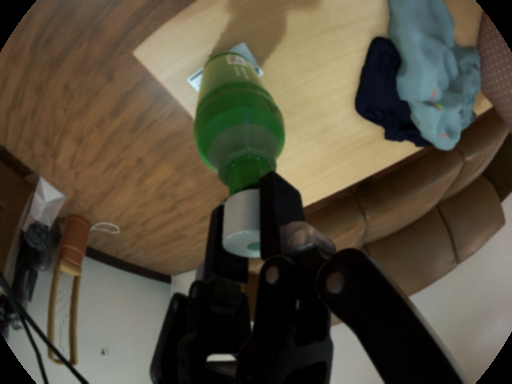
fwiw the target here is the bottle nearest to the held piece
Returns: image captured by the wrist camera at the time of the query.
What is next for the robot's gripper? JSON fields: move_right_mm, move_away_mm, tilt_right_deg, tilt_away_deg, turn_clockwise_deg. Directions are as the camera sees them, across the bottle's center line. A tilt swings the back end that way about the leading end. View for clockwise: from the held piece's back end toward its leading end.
{"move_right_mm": 0.1, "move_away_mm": 0.3, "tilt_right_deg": 8, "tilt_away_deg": 0, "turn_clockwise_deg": 0}
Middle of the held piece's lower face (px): [255, 207]
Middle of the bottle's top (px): [253, 197]
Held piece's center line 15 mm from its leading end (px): [256, 235]
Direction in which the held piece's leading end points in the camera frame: [-0.04, -0.78, 0.62]

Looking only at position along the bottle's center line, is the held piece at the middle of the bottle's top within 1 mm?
No
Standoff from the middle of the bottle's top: 6.1 mm
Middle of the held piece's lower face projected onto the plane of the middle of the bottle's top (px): [253, 197]
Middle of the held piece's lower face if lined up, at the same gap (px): [255, 207]
